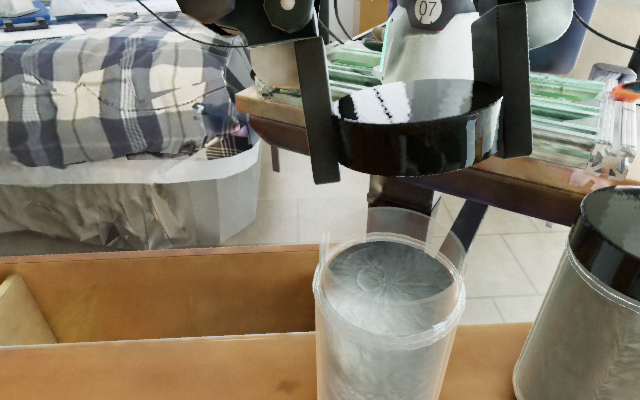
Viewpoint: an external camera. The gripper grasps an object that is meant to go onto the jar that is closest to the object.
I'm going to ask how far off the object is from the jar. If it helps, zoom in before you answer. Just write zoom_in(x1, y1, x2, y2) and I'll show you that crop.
zoom_in(200, 30, 540, 370)
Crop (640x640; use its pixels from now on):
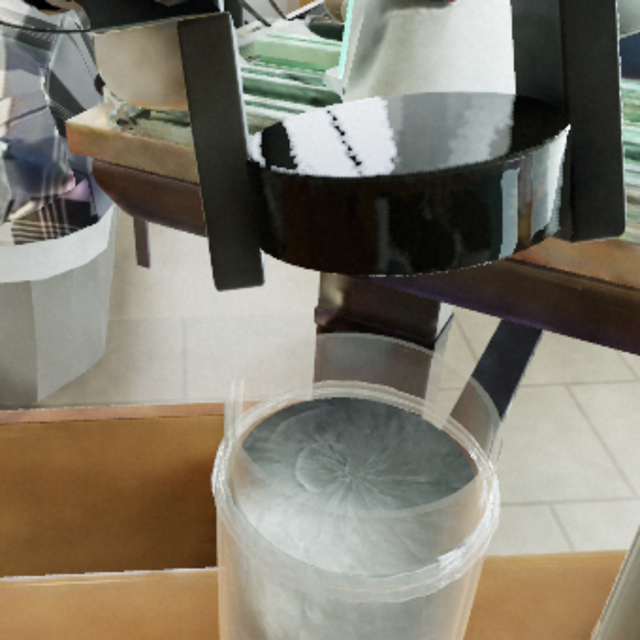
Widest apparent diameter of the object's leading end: 317 px
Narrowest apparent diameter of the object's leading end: 108 px
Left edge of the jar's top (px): (226, 393)
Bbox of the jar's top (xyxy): [223, 332, 503, 518]
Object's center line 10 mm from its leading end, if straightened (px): (411, 148)
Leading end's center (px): (402, 213)
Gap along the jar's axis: 24.2 mm
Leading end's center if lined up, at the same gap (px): (376, 269)
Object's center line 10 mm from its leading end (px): (399, 146)
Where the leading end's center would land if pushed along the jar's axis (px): (385, 348)
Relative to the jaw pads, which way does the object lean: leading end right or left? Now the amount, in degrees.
0°
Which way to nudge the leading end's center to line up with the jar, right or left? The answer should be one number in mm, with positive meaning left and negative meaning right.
+2.6
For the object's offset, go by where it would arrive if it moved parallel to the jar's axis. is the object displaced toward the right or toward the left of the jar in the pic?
toward the right
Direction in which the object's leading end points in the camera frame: [0.15, 0.89, 0.44]
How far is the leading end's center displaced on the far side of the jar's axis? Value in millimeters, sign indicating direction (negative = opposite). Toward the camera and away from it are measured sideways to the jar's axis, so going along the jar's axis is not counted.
+16.5
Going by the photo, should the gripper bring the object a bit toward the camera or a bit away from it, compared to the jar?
A bit toward the camera, 16.5 mm.
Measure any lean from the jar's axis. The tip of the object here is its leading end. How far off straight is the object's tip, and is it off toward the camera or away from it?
6°, toward the camera
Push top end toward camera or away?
toward
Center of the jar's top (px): (360, 412)
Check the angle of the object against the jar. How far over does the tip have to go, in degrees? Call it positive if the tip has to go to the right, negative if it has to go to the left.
-9°
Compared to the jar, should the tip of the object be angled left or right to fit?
Left.
